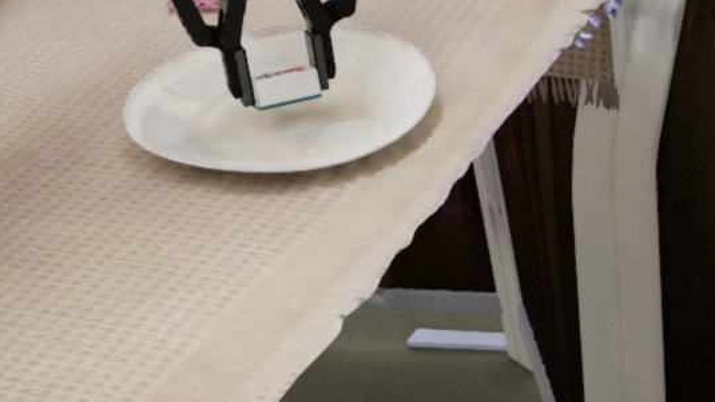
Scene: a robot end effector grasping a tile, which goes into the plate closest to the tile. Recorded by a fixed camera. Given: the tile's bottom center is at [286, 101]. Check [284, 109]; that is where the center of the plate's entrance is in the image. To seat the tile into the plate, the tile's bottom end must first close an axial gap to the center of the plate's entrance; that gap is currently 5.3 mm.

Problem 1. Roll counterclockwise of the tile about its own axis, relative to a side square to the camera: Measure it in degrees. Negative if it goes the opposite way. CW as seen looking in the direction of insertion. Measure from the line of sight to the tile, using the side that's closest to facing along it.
9
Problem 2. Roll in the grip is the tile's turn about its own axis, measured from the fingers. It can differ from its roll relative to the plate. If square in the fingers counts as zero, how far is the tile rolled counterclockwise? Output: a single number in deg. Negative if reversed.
0
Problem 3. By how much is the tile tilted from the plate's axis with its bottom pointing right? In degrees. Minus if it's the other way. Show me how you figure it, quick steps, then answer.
Bottom at [286, 101]
10 mm back along its center line: [283, 86]
If it were straight, that would be at [284, 87]
The difference has a component of 1.2 px left
At about 1.56 px/mm, that's 1.2 / 1.56 = 0.8 mm
Its top leans asin(0.8 / 10) = 5° that way, so its bottom points right
So: 5
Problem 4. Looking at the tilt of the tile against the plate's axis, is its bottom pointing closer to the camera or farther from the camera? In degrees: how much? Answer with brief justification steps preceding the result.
If it were straight, the tile would be seen about 66° from end-on
It's seen about 82° from end-on
Its top leans 82 - 66 = 16° farther from the camera, so its bottom points closer to the camera
So: 16 degrees closer
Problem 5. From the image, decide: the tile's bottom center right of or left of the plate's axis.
right
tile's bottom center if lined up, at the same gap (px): [283, 101]
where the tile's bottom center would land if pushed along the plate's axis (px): [287, 108]
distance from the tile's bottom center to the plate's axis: 1.9 mm
